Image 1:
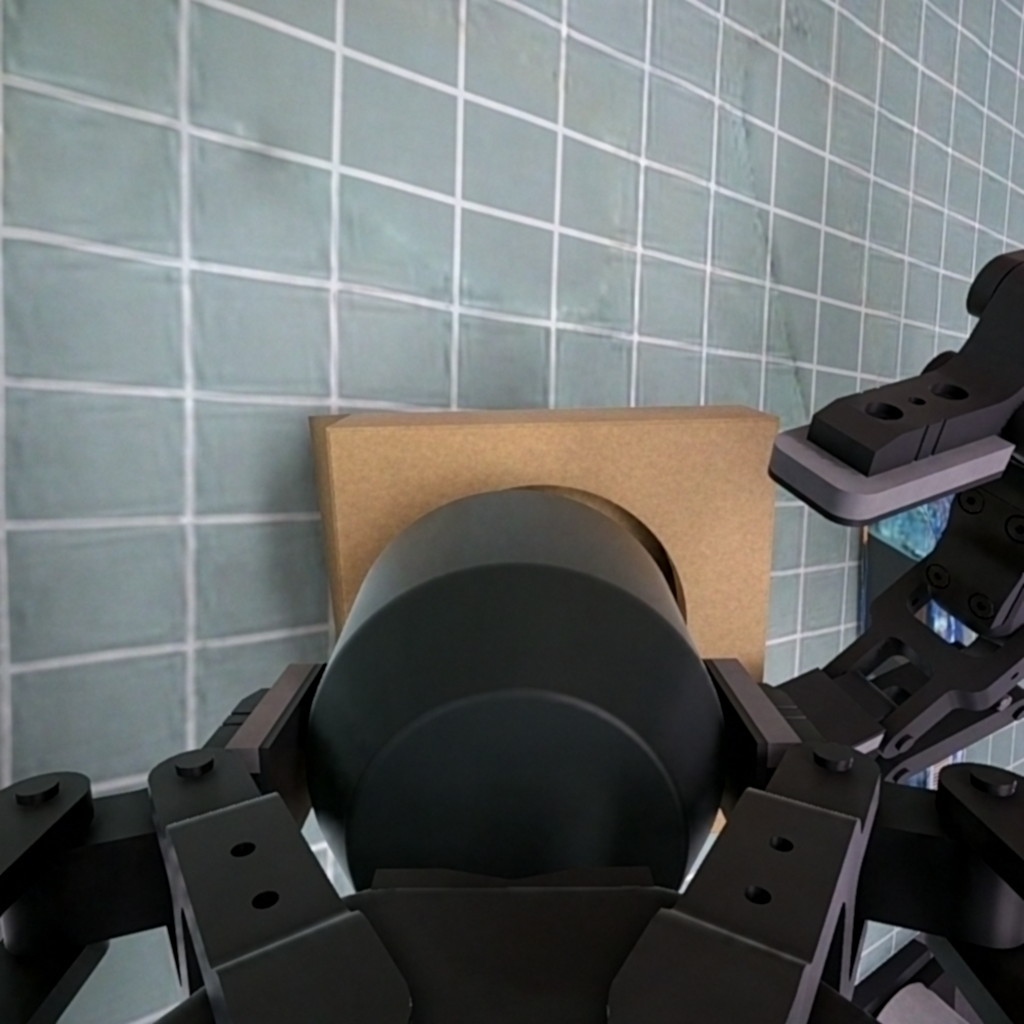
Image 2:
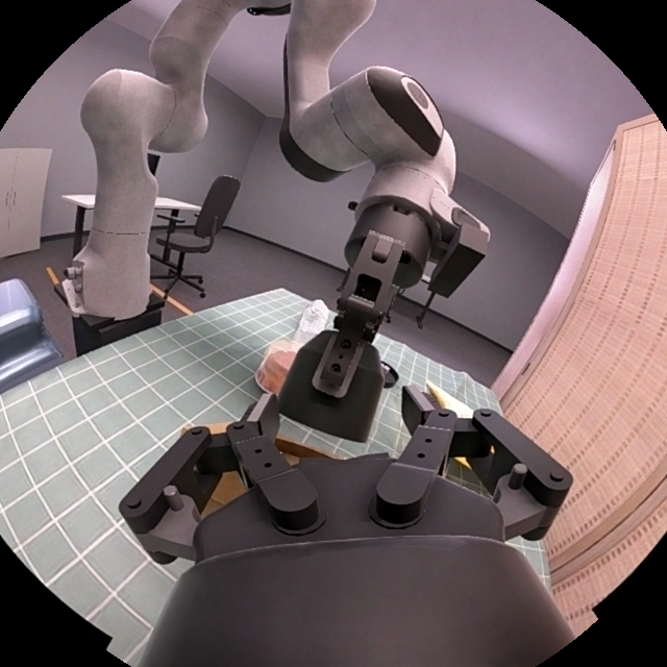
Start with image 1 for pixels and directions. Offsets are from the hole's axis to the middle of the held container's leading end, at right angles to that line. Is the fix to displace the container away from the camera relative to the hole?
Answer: Yes
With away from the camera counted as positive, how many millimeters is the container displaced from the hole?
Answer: -5.1 mm
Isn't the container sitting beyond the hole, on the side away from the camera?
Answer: No
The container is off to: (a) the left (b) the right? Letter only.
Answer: a
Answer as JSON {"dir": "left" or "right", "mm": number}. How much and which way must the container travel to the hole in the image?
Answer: {"dir": "right", "mm": 6.8}
